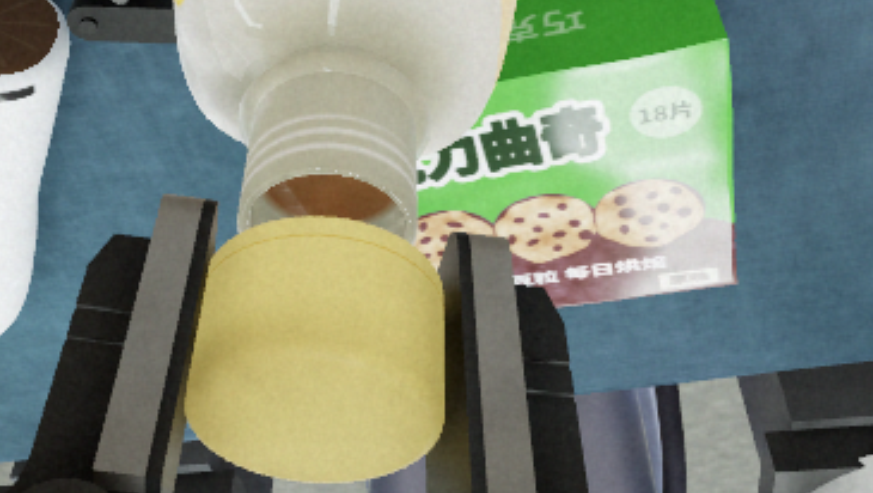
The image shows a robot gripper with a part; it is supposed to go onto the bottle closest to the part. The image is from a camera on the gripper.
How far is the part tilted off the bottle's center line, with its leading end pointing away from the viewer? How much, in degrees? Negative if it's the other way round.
0.0
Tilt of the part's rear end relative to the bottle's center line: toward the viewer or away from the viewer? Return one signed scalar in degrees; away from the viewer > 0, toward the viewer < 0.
0.0
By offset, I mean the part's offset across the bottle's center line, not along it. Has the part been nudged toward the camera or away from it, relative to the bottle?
Toward it
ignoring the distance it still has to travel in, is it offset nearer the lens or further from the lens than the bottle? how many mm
nearer the lens, 5.0 mm
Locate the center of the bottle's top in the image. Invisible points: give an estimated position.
(327, 229)
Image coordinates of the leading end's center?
(323, 292)
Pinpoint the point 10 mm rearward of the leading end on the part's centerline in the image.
(318, 360)
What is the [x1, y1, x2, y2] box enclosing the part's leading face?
[204, 214, 442, 358]
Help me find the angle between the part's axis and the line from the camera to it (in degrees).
54.3
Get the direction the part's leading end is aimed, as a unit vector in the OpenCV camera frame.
[0.05, -0.68, 0.73]
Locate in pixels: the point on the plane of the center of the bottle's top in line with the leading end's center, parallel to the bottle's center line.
(329, 206)
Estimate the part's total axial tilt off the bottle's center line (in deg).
0.4
